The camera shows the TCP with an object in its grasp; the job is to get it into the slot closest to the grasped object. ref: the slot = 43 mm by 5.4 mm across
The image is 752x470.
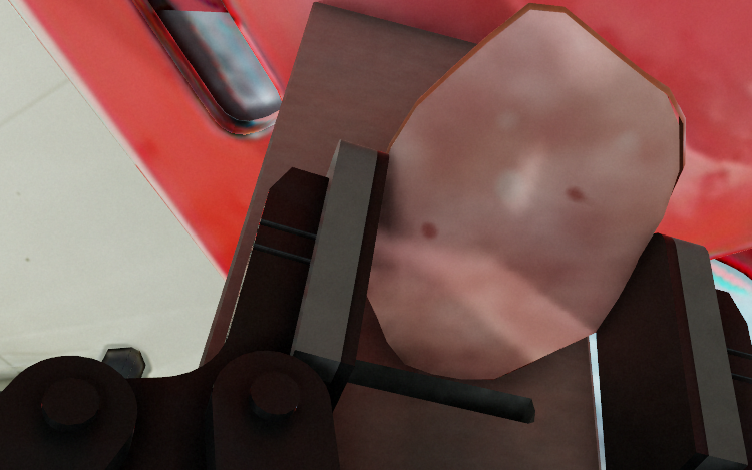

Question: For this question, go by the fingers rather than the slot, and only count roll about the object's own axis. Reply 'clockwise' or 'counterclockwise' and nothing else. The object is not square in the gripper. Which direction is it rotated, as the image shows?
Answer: counterclockwise
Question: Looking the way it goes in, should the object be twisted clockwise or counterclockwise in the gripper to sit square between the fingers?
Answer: It should be twisted clockwise in the gripper.
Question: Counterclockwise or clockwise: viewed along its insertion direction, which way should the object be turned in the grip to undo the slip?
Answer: It should be turned clockwise in the grip.
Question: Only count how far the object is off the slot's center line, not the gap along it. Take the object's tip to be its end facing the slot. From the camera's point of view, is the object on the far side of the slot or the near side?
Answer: The far side
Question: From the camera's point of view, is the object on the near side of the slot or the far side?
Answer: The far side.
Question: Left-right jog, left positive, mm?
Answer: 5.7 mm
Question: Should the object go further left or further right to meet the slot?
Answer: left
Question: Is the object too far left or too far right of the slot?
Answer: right
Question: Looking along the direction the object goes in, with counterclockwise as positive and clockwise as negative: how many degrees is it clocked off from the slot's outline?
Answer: 3.0°
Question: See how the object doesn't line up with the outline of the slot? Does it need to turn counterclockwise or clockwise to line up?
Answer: clockwise
